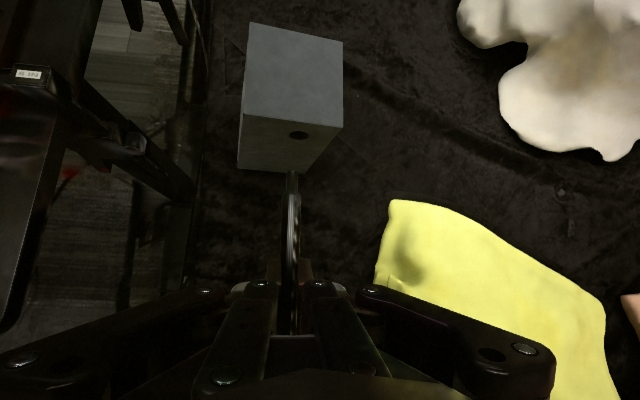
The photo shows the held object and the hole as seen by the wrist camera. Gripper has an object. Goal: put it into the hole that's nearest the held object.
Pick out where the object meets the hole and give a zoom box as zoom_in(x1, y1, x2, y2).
zoom_in(230, 100, 360, 230)
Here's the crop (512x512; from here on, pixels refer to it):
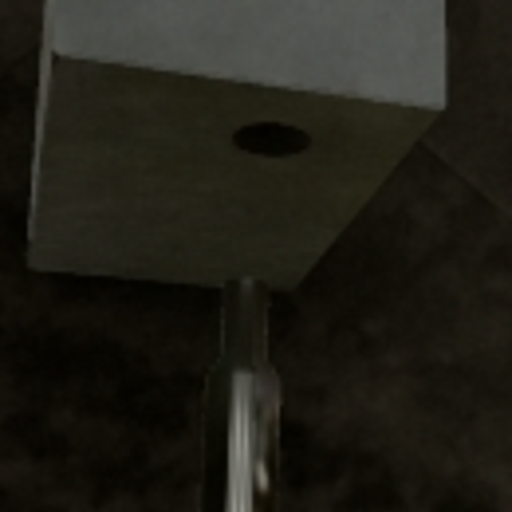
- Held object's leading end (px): (246,283)
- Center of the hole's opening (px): (271,140)
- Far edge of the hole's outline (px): (270,156)
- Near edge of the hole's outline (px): (272,123)
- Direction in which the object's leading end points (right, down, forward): [0.02, -0.99, 0.15]
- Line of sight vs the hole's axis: 66°
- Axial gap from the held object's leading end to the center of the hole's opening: 19 mm
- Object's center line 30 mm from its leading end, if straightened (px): (239,508)
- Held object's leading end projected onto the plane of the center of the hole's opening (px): (250,147)
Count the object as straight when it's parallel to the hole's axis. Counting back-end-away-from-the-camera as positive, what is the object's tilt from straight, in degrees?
4 degrees
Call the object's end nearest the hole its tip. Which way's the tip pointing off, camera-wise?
Toward the camera.
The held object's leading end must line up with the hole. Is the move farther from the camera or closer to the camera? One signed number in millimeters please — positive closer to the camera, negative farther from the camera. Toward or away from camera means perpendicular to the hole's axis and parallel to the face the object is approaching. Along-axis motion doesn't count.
3
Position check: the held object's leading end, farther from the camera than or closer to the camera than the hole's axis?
Farther
